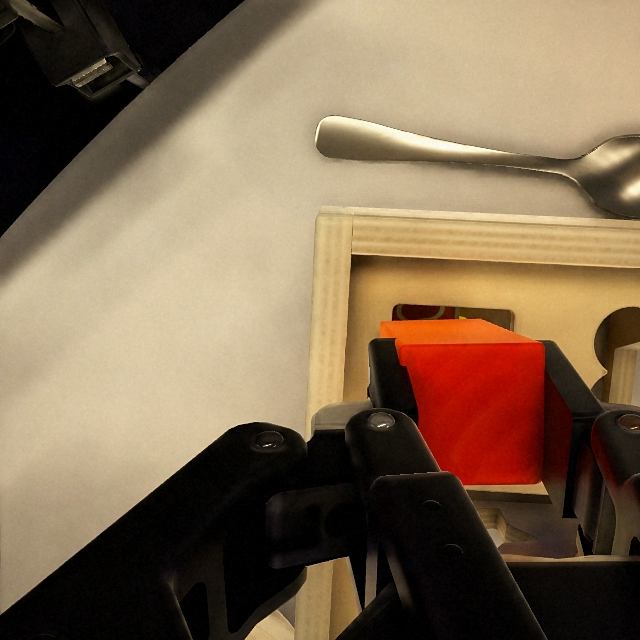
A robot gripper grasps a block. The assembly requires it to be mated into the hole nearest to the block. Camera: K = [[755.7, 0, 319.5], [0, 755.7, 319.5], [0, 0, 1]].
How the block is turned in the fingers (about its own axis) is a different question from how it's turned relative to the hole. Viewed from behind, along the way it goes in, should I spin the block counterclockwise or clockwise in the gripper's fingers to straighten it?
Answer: clockwise
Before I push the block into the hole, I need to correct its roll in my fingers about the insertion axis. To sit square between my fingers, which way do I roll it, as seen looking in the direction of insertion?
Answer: Clockwise
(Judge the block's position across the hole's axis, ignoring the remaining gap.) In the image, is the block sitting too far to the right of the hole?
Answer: No
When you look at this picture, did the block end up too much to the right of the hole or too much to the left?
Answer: left
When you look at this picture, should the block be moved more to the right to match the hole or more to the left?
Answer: right
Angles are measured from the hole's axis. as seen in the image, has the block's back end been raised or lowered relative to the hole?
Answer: it's been raised.
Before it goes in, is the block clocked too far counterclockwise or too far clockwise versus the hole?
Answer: counterclockwise
